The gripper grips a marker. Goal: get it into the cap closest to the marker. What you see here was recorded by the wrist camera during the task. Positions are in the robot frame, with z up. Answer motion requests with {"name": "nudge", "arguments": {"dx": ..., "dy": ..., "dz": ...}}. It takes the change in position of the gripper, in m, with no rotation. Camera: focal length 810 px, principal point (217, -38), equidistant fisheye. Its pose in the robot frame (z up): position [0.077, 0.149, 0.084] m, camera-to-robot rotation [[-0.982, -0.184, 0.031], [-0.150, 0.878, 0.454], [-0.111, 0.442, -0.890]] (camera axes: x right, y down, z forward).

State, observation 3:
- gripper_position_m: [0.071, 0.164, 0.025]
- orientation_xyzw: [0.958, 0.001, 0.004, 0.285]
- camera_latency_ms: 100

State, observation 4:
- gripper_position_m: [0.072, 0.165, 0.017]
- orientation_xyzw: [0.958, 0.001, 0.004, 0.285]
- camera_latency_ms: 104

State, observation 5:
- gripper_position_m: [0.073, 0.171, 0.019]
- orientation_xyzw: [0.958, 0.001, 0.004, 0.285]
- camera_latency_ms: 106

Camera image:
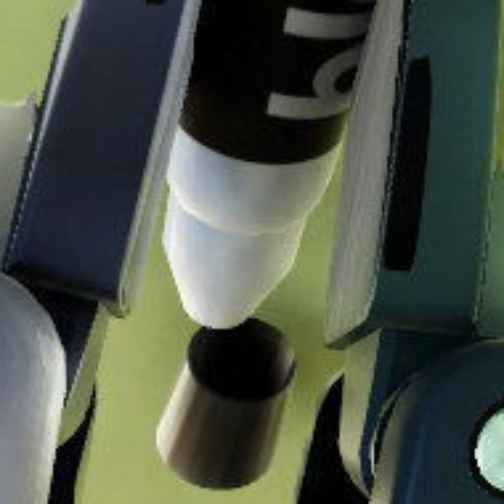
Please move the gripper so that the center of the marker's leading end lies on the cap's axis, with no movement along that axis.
{"name": "nudge", "arguments": {"dx": -0.006, "dy": 0.000, "dz": -0.006}}

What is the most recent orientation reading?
[0.958, 0.001, 0.004, 0.285]

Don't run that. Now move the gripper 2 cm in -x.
{"name": "nudge", "arguments": {"dx": -0.020, "dy": 0.000, "dz": 0.000}}
